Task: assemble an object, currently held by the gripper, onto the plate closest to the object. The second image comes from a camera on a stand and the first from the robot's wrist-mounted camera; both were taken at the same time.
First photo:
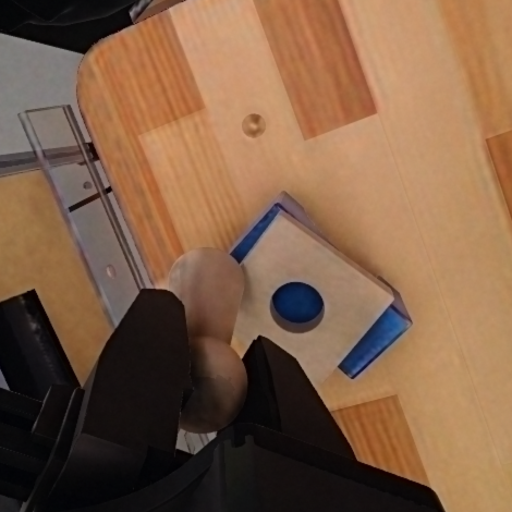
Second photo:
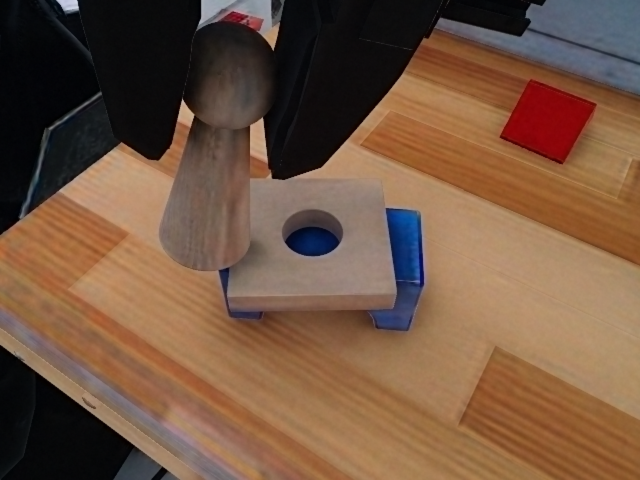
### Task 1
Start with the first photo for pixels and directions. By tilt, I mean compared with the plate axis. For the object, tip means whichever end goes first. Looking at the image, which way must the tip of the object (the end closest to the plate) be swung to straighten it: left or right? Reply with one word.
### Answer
right
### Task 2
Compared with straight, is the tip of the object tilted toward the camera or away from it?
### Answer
The tip is tilted 3.3° toward the camera.
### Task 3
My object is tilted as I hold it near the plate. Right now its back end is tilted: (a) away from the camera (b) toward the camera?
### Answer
a
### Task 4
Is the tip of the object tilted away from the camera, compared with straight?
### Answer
No
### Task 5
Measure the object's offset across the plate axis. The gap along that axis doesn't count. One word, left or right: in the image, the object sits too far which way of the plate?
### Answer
left
